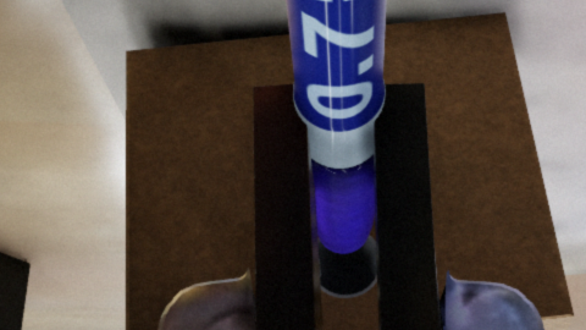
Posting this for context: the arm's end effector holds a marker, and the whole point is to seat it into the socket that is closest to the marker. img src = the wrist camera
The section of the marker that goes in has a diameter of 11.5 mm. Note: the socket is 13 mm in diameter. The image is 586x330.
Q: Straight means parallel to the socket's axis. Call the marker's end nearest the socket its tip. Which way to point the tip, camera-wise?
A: Toward the camera.
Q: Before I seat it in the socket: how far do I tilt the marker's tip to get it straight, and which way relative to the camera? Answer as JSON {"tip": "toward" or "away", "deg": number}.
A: {"tip": "toward", "deg": 4.7}
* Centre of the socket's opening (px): (345, 262)
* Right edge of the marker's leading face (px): (370, 226)
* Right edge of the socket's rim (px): (379, 259)
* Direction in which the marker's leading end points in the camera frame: [0.00, 0.45, 0.90]
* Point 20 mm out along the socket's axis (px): (342, 220)
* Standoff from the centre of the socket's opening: 17.0 mm
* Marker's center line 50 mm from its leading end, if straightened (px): (334, 83)
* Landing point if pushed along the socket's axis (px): (345, 263)
